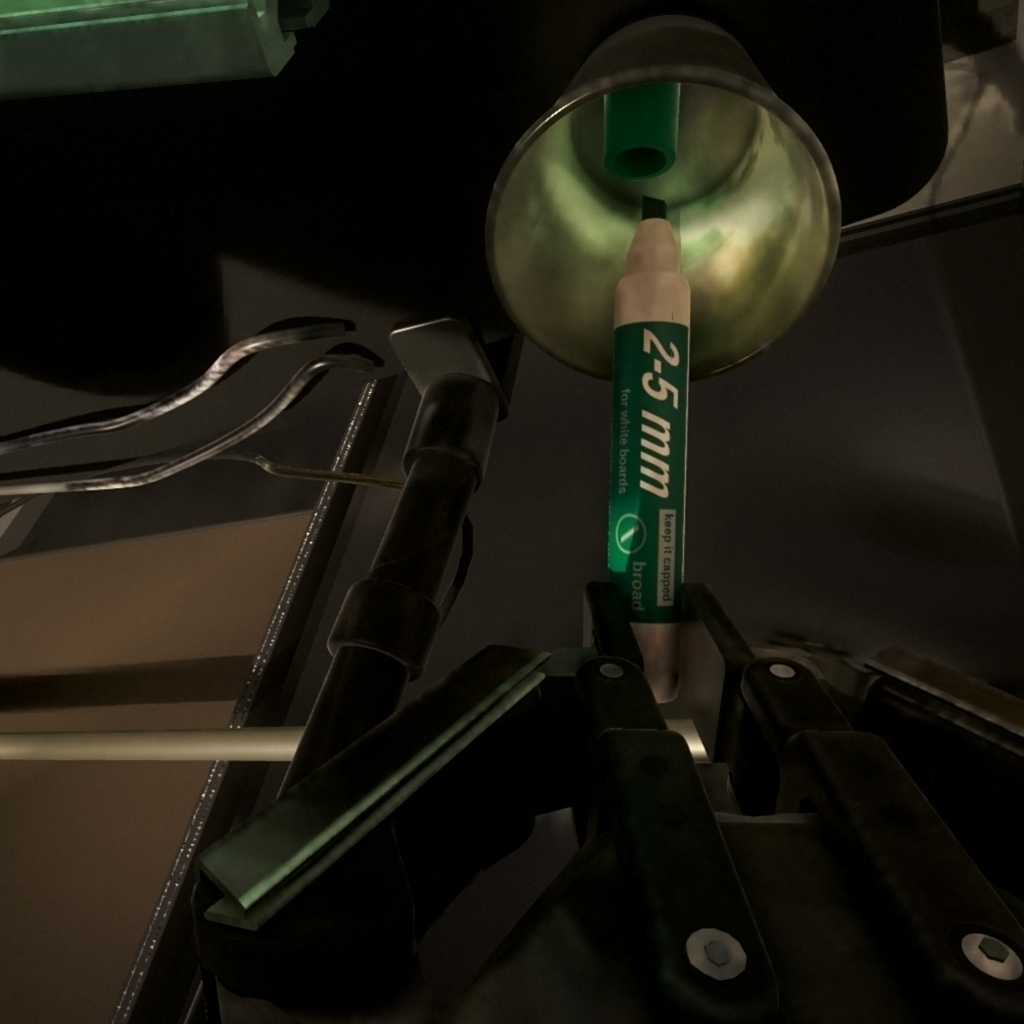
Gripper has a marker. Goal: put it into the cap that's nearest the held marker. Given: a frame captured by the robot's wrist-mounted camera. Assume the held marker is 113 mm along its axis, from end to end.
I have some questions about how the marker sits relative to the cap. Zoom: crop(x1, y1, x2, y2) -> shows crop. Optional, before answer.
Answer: crop(500, 80, 770, 350)
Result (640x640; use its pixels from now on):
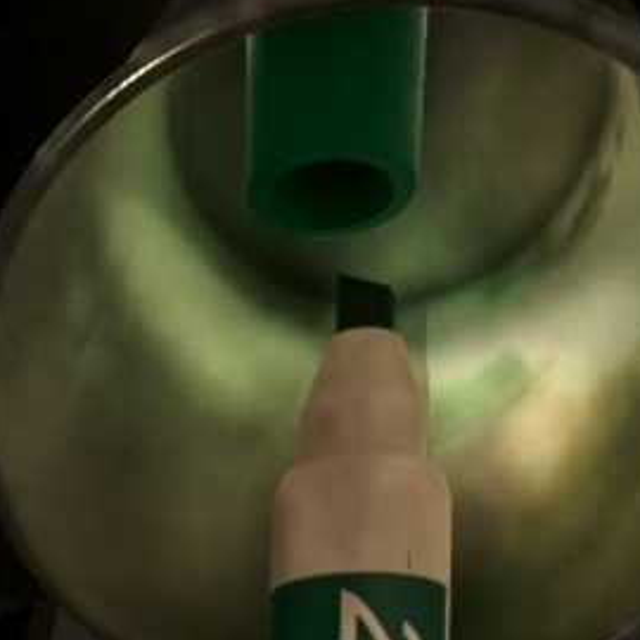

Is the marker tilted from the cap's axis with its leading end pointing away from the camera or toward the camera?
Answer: Toward

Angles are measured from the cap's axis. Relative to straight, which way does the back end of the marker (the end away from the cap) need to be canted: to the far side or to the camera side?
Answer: Camera side

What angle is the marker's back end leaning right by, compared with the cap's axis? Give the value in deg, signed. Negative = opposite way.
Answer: -0.9

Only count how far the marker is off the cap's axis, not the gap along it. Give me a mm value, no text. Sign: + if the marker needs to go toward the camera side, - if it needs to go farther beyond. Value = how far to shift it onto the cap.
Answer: -1.1
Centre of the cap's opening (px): (330,195)
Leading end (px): (360,274)
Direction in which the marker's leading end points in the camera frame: [0.03, -1.00, 0.01]
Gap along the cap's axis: 8.7 mm
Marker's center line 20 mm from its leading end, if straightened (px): (358,478)
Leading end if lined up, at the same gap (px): (329,282)
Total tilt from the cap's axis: 3.7°
